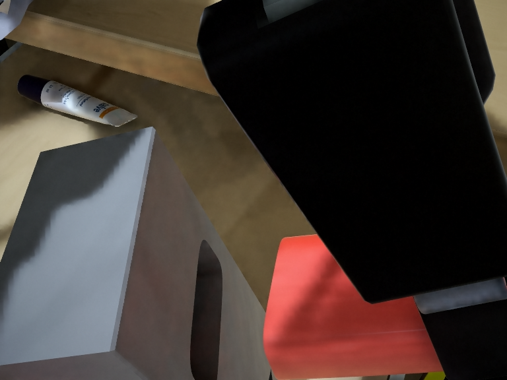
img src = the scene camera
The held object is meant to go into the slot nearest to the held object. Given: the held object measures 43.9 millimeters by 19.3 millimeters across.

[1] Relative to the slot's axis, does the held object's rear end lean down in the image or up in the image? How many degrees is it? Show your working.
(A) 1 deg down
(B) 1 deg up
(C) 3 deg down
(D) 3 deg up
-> Leading end at x=279, y=303
20 mm back along its center line: x=348, y=298
If it were straight, that would be at x=348, y=293
The difference has a component of 4.1 px down in the image
At about 3.62 px/mm, that's 4.1 / 3.62 = 1.1 mm
Its rear end leans asin(1.1 / 20) = 3° that way, so its leading end points up in the image
Answer: C
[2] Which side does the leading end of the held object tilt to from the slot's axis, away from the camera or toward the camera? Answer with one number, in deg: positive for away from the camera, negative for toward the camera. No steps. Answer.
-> 3
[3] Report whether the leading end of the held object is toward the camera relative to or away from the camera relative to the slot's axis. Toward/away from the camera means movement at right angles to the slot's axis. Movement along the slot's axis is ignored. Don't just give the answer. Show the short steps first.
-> Leading end at x=279, y=303, slot at x=208, y=313
Gap along the axis ≈ 24.0 mm
Pushed straight in, it lands at x=202, y=314
Its miss has a component of 5.4 px toward the camera
Scale that way ≈ 1.14 px/mm
Offset = 5.4 / 1.14 = 4.7 mm
Answer: toward
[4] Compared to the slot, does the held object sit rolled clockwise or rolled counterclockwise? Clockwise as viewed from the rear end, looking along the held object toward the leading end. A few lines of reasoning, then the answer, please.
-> Across its leading end, its midline runs from x=269, y=366 to x=288, y=252
Matched to the slot, that would run from x=275, y=377 to x=283, y=240
So it's rolled about 14° clockwise
Answer: clockwise
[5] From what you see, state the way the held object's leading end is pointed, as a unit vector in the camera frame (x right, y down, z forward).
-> [-0.95, 0.13, 0.29]
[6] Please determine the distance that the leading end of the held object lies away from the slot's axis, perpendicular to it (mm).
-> 4.7 mm
